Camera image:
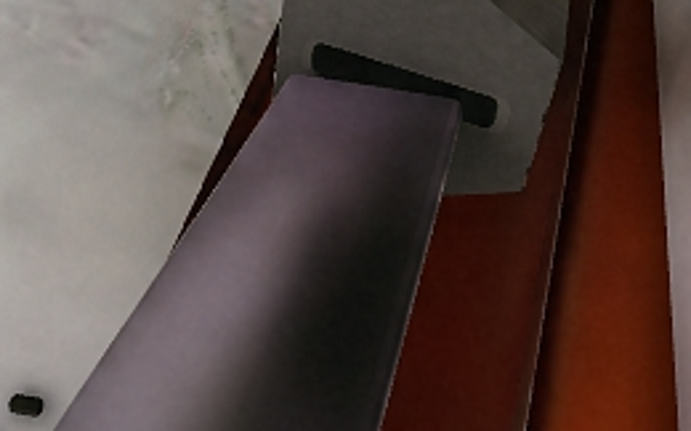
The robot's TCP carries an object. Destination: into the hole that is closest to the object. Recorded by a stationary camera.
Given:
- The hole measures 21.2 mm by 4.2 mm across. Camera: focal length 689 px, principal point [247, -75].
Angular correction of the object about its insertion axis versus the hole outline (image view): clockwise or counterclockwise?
clockwise
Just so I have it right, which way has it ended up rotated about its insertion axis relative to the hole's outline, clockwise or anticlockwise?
Anticlockwise
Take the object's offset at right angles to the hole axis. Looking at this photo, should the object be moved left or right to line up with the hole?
It should be moved right.
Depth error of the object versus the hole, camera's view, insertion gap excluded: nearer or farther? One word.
farther
